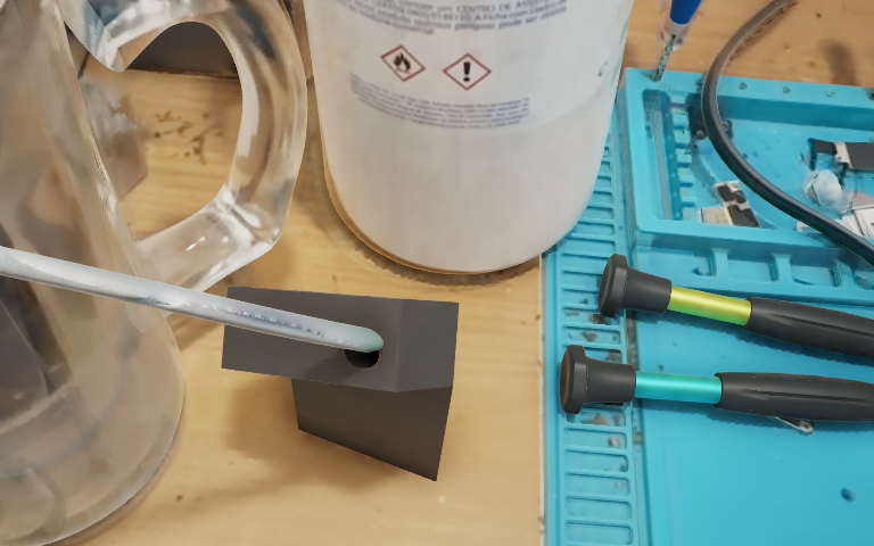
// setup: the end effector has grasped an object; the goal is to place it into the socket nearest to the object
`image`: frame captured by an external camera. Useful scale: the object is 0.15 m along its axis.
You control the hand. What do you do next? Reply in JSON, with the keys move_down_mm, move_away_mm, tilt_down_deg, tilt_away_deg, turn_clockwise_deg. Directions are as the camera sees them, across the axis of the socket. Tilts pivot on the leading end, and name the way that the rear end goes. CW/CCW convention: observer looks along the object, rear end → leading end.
{"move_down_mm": 1.9, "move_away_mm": 4.1, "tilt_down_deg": 8, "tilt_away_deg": -5, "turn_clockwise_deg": 0}

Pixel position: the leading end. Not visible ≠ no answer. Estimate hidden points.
(374, 342)

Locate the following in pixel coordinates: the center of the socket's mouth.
(361, 352)

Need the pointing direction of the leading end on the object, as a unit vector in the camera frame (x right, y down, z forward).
[0.55, 0.19, 0.81]

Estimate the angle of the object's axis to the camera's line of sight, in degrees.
38

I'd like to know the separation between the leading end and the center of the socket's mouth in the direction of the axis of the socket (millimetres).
1.6

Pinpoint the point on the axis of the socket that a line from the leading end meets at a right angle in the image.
(356, 352)

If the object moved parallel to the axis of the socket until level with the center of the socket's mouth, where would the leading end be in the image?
(379, 342)

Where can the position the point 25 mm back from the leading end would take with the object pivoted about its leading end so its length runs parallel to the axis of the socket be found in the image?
(291, 343)
